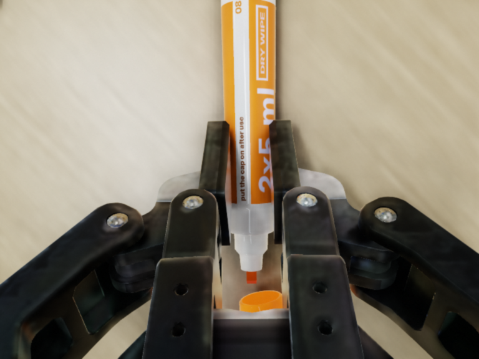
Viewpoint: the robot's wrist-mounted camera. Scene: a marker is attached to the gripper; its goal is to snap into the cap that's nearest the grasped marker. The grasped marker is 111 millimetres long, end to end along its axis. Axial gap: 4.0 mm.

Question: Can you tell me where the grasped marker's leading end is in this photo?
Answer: (251, 284)
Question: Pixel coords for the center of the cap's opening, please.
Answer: (260, 297)
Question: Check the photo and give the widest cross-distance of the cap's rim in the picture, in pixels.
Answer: 38 px
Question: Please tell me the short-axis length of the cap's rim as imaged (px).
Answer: 12 px
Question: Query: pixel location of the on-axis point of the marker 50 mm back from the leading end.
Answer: (249, 140)
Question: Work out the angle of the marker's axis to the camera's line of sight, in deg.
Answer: 73 deg
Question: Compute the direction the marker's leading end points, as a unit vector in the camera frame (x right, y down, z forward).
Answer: [0.01, 1.00, 0.07]
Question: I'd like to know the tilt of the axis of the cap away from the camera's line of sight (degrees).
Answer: 72 deg
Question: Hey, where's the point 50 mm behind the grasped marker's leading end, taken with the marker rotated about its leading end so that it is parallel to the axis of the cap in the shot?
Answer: (226, 142)
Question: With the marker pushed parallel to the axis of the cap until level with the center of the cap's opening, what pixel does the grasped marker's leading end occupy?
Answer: (253, 295)
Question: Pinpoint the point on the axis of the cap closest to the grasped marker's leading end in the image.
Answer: (258, 286)
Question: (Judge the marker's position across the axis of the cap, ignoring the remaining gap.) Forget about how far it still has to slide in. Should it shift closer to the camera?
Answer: Yes
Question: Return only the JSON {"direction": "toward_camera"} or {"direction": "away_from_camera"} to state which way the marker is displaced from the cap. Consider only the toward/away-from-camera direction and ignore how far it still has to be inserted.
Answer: {"direction": "away_from_camera"}
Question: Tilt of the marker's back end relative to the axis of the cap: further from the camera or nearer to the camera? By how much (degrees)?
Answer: Nearer, 1 deg
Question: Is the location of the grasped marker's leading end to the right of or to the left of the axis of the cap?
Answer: Left
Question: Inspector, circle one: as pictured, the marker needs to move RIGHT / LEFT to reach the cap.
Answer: Right
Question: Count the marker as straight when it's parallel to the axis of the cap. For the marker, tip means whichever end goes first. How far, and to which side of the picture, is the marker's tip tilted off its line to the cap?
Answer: 9° to the left
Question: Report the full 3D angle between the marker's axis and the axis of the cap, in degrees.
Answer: 9 deg
